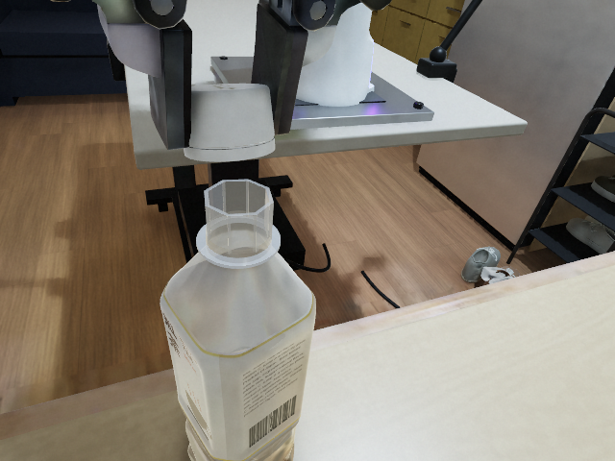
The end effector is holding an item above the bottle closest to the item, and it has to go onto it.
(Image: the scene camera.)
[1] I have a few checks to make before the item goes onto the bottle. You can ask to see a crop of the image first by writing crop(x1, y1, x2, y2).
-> crop(110, 100, 350, 340)
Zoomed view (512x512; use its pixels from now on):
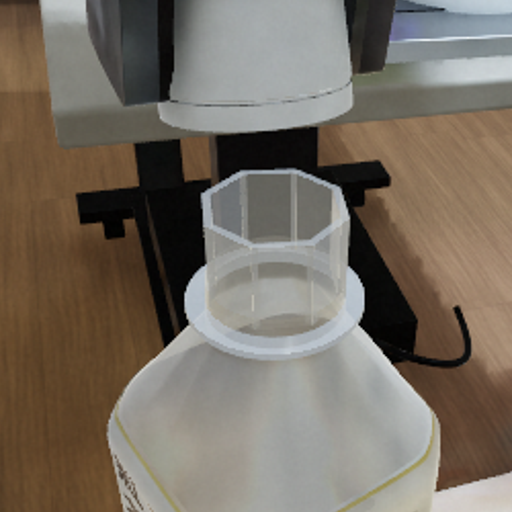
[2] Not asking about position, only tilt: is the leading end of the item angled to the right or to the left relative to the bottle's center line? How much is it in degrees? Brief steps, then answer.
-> Leading end at (258, 108)
10 mm back along its center line: (251, 46)
If it were straight, that would be at (256, 50)
The difference has a component of 5.4 px to the left
At about 6.48 px/mm, that's 5.4 / 6.48 = 0.8 mm
Its upper end leans asin(0.8 / 10) = 5° that way, so its leading end points to the right
So: 5° right
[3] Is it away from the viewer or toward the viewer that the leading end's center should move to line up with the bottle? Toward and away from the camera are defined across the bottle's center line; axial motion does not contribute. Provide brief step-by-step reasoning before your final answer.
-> Leading end at (258, 108), bottle at (275, 205)
Gap along the axis ≈ 15.5 mm
Pushed straight on, it lands at (260, 189)
Its miss has a component of 15.9 px away from the viewer
Scale that way ≈ 3.12 px/mm
Offset = 15.9 / 3.12 = 5.1 mm
So: toward
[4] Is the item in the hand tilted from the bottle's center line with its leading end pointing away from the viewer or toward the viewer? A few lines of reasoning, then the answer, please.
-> If it were straight, the item would be seen about 63° from end-on
It's seen about 77° from end-on
Its upper end leans 77 - 63 = 14° away from the viewer, so its leading end points toward the viewer
So: toward
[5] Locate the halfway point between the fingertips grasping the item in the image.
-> (240, 59)
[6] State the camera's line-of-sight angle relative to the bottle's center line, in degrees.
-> 57
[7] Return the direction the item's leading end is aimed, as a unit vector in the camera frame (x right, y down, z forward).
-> [0.02, 0.90, 0.43]
